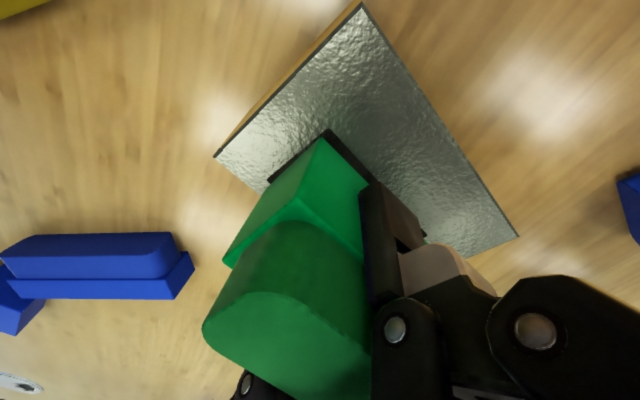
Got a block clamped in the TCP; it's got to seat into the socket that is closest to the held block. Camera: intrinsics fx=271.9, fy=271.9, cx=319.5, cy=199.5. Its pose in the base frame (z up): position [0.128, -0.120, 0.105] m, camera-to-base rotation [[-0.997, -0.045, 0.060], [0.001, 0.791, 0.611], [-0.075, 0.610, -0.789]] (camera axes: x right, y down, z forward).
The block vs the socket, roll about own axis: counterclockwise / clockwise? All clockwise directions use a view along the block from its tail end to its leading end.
counterclockwise

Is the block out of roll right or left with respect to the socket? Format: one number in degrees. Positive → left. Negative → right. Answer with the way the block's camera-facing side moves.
4

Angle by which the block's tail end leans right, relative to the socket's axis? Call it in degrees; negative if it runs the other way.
-4

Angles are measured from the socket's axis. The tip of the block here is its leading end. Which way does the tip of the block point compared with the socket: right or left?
Right

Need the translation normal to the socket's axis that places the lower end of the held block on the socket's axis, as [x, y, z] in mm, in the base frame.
[-0.2, 0.1, 0.0]

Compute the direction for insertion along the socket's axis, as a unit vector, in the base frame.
[0.00, 0.00, -1.00]

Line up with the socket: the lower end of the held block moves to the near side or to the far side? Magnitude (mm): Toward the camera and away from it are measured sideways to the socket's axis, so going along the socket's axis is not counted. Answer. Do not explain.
0 mm

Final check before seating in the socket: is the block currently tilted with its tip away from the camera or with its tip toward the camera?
It is tilted with its tip 5° away from the camera.

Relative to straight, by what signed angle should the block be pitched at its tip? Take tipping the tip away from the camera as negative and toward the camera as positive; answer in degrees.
+5°
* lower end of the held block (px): [350, 220]
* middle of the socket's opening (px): [351, 209]
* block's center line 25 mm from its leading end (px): [346, 267]
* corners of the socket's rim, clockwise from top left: [265, 179], [328, 127], [428, 235], [366, 265]
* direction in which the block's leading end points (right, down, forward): [0.15, -0.54, 0.83]
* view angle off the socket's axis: 40°

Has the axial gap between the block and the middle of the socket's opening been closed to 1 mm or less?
no
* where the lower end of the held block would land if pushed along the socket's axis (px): [350, 209]
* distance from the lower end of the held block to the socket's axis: 0 mm
